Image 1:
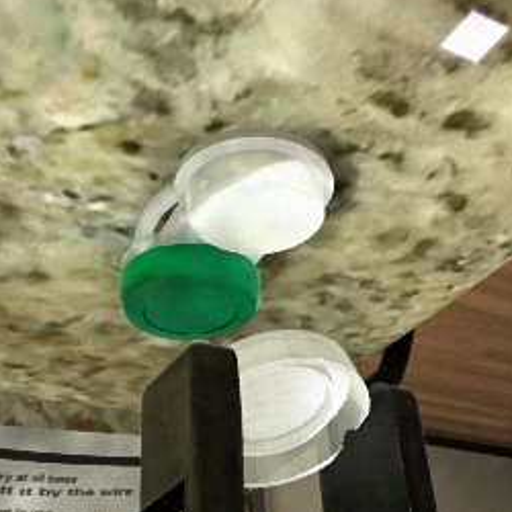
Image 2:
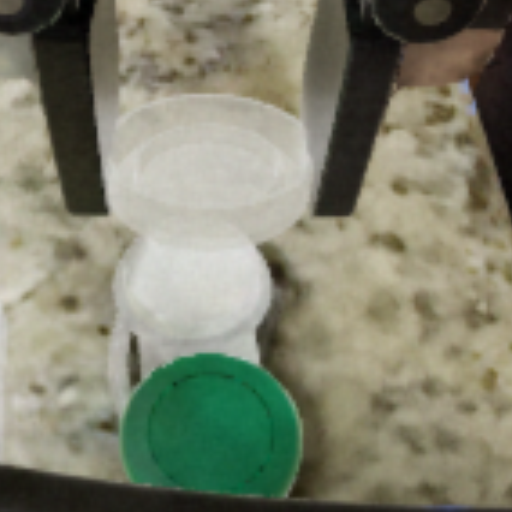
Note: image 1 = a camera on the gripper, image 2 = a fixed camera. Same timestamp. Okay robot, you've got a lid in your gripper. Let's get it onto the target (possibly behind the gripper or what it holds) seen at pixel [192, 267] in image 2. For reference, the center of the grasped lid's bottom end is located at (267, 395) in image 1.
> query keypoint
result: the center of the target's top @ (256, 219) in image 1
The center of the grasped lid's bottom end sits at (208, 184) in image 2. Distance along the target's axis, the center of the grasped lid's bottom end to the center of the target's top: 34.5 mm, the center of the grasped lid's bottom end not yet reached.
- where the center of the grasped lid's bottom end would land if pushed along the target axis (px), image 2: (205, 290)
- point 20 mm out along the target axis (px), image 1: (264, 307)
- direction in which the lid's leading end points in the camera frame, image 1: [-0.20, -0.59, 0.78]
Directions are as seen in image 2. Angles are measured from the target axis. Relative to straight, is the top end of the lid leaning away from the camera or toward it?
It leans 20 degrees away from the camera.
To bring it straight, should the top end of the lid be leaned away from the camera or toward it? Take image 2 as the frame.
Lean it 20 degrees toward the camera.
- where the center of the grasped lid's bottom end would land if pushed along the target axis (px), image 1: (254, 235)
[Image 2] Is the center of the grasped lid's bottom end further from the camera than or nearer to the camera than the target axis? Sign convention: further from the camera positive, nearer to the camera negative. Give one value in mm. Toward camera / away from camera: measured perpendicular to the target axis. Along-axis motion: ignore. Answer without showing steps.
-5.0
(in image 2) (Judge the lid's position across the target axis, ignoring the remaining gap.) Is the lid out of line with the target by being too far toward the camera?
Yes
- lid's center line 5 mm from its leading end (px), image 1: (274, 417)
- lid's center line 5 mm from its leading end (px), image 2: (209, 156)
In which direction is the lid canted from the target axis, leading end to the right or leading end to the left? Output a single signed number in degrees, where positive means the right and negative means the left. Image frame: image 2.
0
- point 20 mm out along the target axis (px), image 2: (192, 210)
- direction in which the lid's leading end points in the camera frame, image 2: [-0.18, 0.83, 0.53]
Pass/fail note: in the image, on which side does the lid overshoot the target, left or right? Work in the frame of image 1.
Left
